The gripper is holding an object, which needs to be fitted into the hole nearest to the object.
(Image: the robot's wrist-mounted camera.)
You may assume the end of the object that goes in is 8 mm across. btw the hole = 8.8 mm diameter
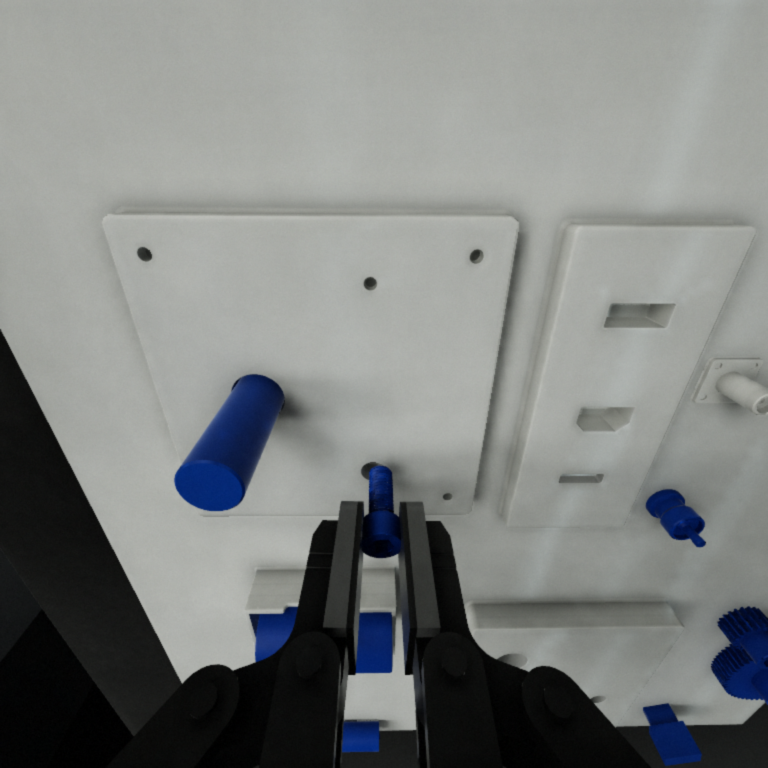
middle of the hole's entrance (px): x=373, y=471
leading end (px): x=380, y=472
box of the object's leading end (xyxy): [369, 464, 392, 480]
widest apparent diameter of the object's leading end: 23 px
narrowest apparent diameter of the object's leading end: 16 px
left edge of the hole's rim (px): x=361, y=471
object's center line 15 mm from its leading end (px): x=381, y=508
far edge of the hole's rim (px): x=373, y=480
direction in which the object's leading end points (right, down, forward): [-0.02, -0.57, 0.82]
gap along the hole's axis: 6 mm
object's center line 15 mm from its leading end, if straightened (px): x=381, y=505
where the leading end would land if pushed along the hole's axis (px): x=380, y=462

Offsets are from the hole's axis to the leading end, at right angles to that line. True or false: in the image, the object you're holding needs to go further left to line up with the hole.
True

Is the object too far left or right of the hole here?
right

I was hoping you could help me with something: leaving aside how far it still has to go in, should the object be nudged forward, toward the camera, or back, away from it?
back

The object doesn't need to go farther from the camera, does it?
Yes, it does.

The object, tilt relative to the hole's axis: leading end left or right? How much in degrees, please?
0.0°

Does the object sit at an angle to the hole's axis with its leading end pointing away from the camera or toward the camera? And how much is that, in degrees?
6.0° toward

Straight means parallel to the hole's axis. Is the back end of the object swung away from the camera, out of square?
Yes
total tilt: 6.0°
